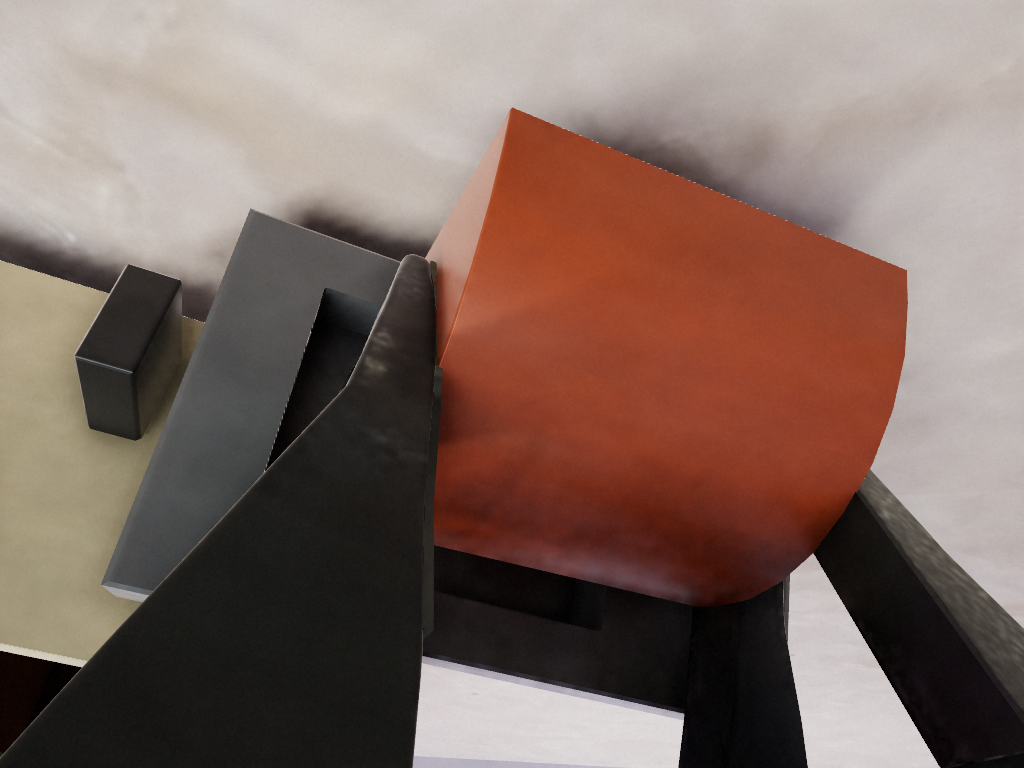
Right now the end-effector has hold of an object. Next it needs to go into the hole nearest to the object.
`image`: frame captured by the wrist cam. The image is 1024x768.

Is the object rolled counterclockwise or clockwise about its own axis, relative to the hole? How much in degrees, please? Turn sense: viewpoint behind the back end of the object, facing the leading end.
Counterclockwise, 2 degrees
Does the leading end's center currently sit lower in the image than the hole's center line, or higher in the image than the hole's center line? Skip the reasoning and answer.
Higher
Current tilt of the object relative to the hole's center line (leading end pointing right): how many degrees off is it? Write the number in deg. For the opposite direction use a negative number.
-1
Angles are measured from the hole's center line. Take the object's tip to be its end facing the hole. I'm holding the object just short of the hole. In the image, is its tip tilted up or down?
Up
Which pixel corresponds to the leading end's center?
[559, 438]
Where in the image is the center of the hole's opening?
[461, 457]
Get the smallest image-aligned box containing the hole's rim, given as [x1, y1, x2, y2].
[240, 287, 632, 632]
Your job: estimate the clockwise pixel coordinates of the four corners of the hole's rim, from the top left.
[325, 287], [632, 390], [601, 632], [240, 543]
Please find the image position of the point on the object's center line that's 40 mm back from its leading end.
[715, 348]
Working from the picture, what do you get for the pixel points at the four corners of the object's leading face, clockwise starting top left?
[418, 268], [718, 369], [701, 608], [354, 526]
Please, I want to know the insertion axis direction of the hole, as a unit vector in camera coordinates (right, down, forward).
[-0.35, 0.33, 0.88]
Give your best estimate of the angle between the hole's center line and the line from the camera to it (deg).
22 degrees
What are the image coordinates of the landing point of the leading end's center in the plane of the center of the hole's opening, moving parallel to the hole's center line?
[535, 454]
